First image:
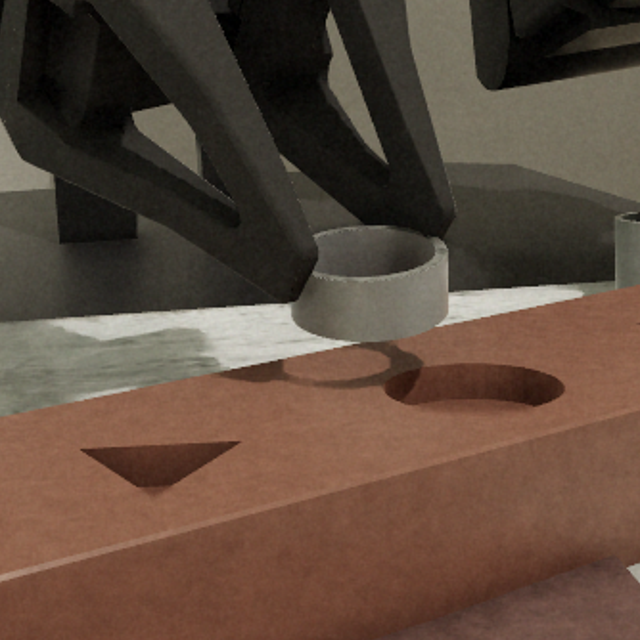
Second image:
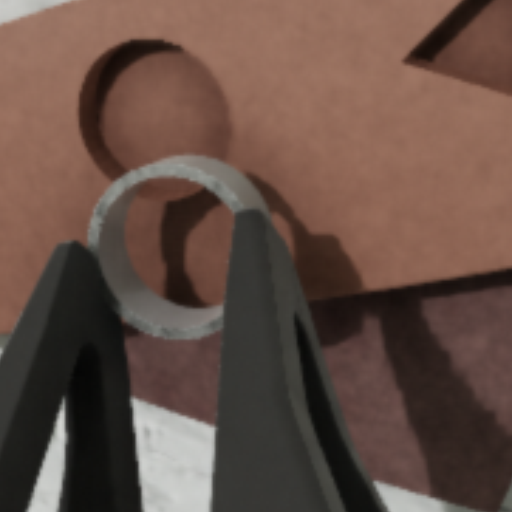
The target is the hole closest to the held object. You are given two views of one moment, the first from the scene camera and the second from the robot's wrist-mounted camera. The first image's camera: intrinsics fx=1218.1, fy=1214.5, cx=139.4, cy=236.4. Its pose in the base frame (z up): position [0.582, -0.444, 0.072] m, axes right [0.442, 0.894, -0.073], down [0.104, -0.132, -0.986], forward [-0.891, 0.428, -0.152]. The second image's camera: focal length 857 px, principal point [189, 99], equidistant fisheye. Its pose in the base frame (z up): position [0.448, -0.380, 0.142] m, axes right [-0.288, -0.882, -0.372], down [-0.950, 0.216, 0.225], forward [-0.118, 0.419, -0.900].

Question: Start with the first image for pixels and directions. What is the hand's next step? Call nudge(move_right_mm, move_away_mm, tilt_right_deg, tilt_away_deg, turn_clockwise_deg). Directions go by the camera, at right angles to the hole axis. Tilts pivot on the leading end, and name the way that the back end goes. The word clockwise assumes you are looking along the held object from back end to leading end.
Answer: nudge(16.8, -10.3, 0, 10, 0)
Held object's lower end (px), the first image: [368, 309]
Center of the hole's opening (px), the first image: [472, 386]
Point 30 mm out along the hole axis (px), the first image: [466, 208]
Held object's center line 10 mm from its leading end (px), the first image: [366, 256]
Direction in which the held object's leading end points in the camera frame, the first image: [0.11, 0.94, 0.33]
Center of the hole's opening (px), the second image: [151, 121]
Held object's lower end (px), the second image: [192, 238]
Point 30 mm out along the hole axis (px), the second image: [65, 173]
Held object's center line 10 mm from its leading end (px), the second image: [172, 252]
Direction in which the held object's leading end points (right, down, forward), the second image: [0.31, -0.06, 0.95]
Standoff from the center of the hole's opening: 11.2 mm
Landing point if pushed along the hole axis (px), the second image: [216, 214]
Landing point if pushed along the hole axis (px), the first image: [371, 371]
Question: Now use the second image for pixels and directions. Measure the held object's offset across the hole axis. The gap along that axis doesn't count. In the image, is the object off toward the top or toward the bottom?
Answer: Bottom
